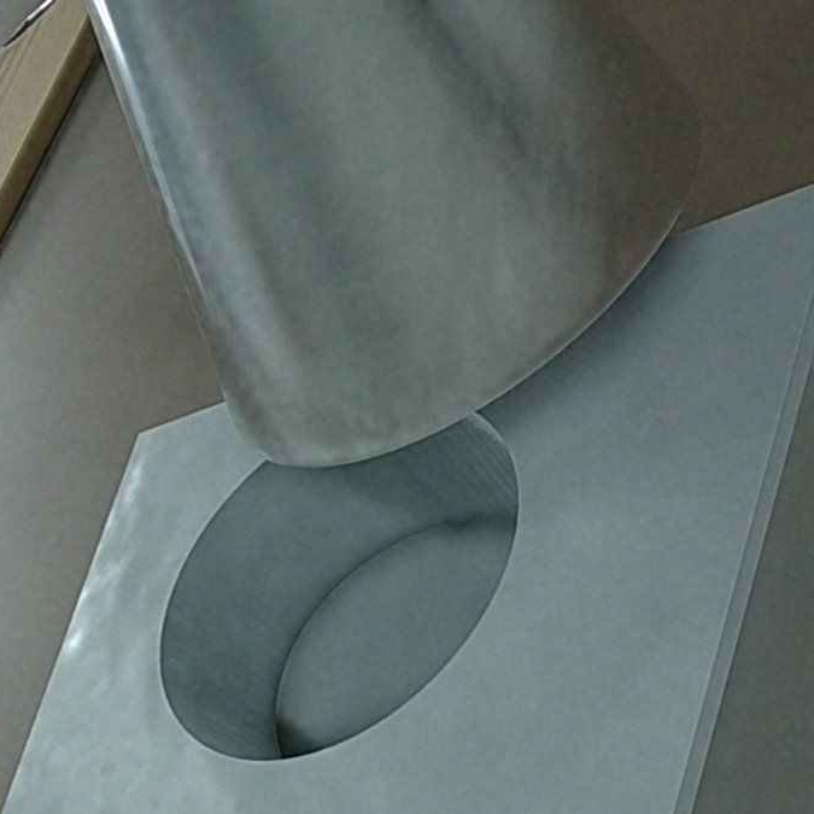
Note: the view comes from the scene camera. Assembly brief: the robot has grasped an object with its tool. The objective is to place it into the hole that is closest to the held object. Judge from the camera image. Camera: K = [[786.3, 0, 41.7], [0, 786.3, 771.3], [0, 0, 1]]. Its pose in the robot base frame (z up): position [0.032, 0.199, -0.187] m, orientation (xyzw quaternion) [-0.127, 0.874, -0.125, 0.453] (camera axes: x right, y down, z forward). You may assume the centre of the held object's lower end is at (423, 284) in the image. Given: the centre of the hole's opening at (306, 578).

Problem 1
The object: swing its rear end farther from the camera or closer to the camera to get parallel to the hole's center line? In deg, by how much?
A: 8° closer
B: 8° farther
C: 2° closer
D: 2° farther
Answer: C
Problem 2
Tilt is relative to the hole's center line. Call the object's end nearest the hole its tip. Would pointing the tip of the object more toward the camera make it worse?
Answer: Yes
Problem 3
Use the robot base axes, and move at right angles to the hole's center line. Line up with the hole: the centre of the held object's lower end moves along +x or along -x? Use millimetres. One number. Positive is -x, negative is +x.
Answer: -10.7
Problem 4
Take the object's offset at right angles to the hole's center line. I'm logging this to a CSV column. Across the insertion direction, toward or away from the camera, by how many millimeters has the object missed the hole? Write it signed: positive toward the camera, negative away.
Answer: -10.2
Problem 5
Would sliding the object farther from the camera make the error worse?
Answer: Yes
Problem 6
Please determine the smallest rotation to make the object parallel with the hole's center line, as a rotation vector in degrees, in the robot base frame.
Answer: [-6, 3, 0]
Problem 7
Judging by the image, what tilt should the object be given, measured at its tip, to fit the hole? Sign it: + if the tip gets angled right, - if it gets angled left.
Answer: 6°
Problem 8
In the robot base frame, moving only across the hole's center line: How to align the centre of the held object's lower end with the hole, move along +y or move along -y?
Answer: +y
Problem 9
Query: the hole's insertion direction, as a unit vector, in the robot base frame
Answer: [0.00, 0.00, -1.00]
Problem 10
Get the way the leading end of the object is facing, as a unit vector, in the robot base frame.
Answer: [0.05, 0.11, -0.99]
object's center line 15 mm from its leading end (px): (352, 146)
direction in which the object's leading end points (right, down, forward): [0.69, 0.43, 0.58]
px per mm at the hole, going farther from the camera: 6.2
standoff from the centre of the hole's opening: 9.2 mm
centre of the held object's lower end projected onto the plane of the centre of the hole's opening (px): (466, 344)
